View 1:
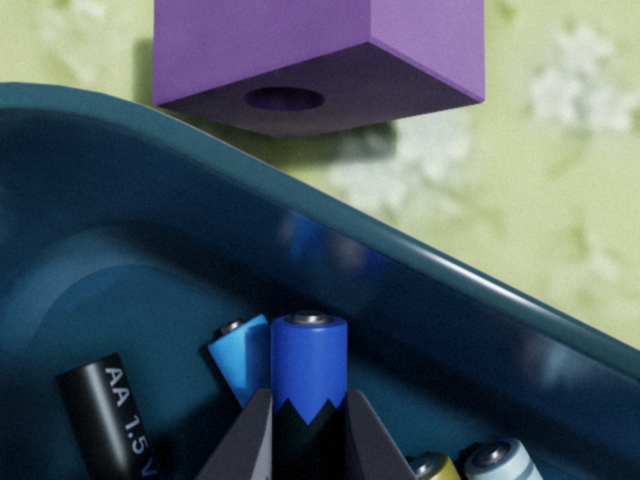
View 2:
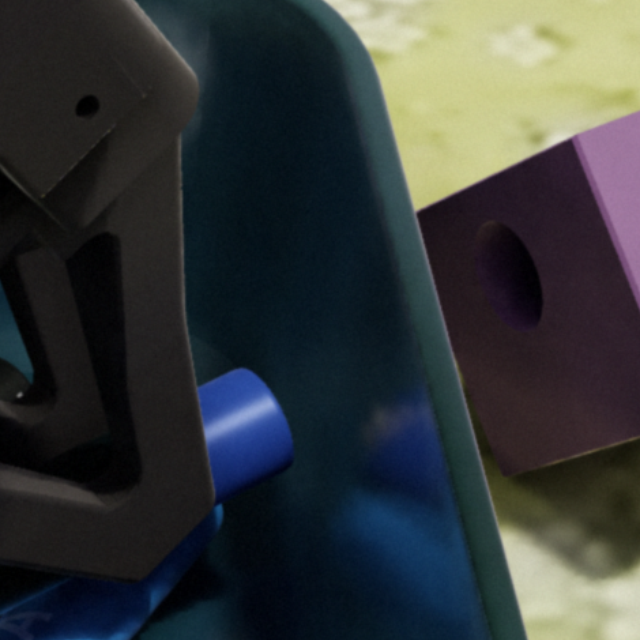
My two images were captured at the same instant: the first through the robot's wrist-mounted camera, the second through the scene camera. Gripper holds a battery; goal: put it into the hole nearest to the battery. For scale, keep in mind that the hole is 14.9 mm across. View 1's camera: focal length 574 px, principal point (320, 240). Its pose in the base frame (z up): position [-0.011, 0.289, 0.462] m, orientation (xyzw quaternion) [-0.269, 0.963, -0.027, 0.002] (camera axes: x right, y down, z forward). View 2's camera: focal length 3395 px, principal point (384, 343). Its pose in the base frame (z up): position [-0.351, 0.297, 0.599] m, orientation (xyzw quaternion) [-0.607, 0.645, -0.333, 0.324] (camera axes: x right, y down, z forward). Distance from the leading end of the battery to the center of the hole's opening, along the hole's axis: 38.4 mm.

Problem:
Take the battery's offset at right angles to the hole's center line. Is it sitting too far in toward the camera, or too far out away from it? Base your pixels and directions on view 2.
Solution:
Too far in toward the camera
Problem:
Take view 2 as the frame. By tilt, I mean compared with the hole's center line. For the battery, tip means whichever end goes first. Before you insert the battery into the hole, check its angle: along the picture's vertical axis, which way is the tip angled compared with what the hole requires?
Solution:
Up
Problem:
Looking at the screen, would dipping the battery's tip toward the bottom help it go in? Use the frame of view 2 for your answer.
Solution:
Yes
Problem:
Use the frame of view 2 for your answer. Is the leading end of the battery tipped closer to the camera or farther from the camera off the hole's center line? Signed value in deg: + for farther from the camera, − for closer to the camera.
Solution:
-4
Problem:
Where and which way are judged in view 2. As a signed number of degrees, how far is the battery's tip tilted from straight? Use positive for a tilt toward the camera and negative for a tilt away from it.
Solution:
+4°
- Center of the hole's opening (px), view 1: (284, 100)
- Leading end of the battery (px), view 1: (309, 312)
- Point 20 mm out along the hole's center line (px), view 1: (283, 209)
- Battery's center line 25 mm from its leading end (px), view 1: (308, 446)
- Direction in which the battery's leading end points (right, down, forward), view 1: [0.01, -1.00, -0.05]
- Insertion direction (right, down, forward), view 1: [0.00, -1.00, 0.05]
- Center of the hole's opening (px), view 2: (508, 276)
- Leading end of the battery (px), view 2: (275, 412)
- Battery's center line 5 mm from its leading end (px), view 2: (240, 429)
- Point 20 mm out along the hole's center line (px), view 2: (378, 327)
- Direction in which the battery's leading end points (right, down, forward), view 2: [0.83, -0.41, 0.39]
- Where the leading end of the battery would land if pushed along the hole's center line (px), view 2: (529, 310)
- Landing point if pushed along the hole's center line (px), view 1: (309, 104)
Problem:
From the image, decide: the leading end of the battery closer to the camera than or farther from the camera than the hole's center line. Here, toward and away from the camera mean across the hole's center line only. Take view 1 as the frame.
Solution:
Farther
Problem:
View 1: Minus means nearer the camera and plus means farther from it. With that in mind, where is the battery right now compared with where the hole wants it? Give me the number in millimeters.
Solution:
+3 mm
